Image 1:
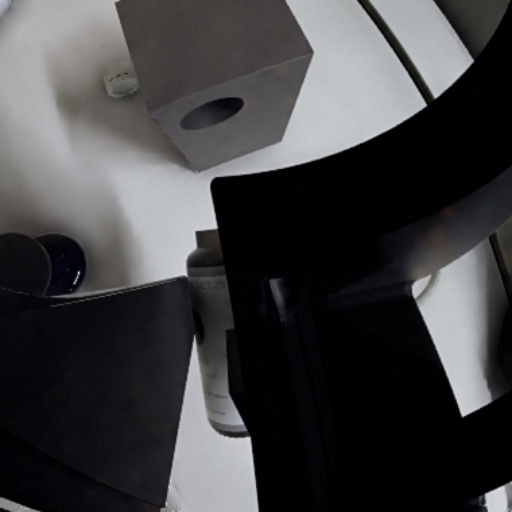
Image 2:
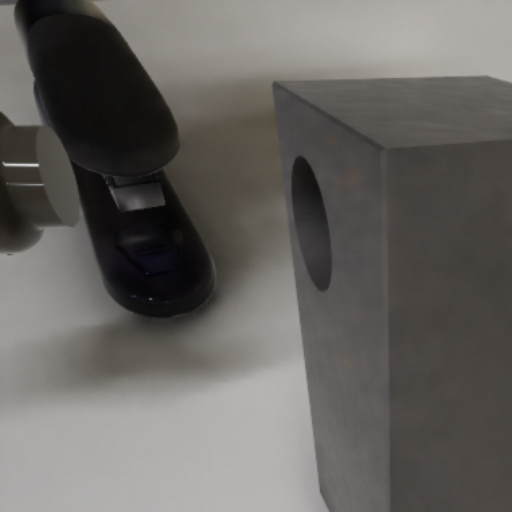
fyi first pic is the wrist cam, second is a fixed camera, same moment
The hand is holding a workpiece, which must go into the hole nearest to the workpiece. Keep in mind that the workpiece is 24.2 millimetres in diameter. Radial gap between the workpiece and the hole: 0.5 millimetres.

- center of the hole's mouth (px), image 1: [212, 114]
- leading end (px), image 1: [219, 228]
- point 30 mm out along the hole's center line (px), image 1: [241, 190]
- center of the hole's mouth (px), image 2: [310, 226]
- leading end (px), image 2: [59, 178]
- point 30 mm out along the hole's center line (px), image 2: [144, 247]
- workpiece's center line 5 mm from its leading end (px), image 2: [27, 178]
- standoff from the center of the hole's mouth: 40.1 mm
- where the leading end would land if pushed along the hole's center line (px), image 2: [289, 160]
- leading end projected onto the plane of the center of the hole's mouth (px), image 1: [179, 116]
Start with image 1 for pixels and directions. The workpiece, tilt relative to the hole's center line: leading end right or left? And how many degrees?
14° right
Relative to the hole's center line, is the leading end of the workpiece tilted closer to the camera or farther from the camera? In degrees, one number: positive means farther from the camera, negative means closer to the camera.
-1
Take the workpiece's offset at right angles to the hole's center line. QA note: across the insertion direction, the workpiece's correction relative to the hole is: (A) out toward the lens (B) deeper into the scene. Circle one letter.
B
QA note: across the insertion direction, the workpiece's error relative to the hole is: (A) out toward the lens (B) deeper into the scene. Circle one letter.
A
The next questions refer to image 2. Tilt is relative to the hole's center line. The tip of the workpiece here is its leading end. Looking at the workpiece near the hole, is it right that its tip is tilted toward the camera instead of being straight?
Yes
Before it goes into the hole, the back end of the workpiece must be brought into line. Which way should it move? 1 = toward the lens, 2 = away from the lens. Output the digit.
1
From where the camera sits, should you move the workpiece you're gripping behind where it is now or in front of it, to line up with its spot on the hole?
In front
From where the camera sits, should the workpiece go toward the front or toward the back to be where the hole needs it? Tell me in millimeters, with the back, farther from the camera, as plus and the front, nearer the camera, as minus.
-7.8 mm
